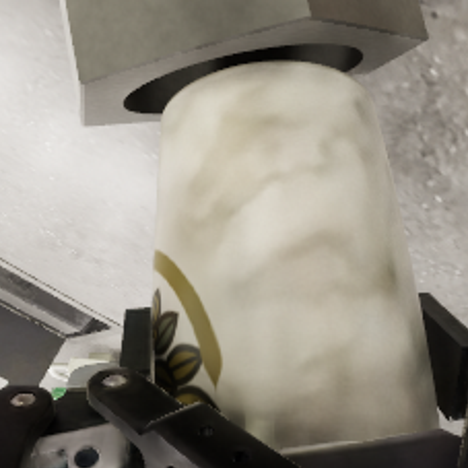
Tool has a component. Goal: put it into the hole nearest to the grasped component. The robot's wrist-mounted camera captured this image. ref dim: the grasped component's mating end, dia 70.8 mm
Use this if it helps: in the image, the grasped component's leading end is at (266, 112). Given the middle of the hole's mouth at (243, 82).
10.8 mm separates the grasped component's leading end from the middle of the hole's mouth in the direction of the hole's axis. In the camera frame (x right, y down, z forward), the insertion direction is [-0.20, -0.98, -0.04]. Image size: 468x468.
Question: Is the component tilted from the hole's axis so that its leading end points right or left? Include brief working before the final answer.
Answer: Leading end at (266, 112)
50 mm back along its center line: (281, 271)
If it were straight, that would be at (298, 271)
The difference has a component of 16.4 px left
At about 3.37 px/mm, that's 16.4 / 3.37 = 4.9 mm
Its rear end leans asin(4.9 / 50) = 6° that way, so its leading end points right
Answer: Right
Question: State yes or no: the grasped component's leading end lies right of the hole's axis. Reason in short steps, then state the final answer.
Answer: Leading end at (266, 112), hole at (243, 82)
Gap along the axis ≈ 10.8 mm
Pushed straight in, it lands at (259, 79)
Its miss has a component of 16.0 px right
Scale that way ≈ 3.2 px/mm
Offset = 16.0 / 3.2 = 5.0 mm
Answer: Yes
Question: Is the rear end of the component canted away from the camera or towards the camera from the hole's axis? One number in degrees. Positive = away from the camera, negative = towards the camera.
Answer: -19
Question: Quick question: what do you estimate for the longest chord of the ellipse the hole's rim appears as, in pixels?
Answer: 244
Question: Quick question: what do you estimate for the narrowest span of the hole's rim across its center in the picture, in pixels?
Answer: 51
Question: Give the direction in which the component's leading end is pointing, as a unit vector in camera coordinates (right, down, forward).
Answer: [-0.05, -0.96, 0.26]
